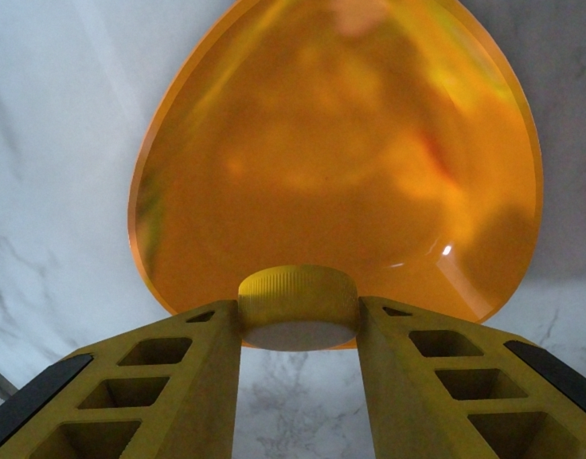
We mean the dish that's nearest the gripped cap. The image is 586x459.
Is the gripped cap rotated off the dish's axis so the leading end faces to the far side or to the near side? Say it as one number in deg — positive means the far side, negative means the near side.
-23
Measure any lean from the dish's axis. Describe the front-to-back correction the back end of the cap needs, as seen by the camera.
Leaning toward the camera
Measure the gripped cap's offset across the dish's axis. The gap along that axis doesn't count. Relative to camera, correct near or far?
Near
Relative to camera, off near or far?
Far
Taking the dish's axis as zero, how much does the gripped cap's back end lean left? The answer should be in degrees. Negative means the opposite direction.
2
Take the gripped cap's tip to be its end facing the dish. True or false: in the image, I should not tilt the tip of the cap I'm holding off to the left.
False
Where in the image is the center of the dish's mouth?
[343, 234]
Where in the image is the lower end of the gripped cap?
[298, 290]
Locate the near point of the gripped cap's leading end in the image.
[290, 264]
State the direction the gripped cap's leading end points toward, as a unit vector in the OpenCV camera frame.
[-0.03, -0.84, 0.54]
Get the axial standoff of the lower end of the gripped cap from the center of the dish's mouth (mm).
7.8 mm
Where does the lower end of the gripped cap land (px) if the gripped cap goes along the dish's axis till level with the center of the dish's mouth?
[297, 270]
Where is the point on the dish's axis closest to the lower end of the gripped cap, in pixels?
[347, 252]
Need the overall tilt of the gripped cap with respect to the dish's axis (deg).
23 deg
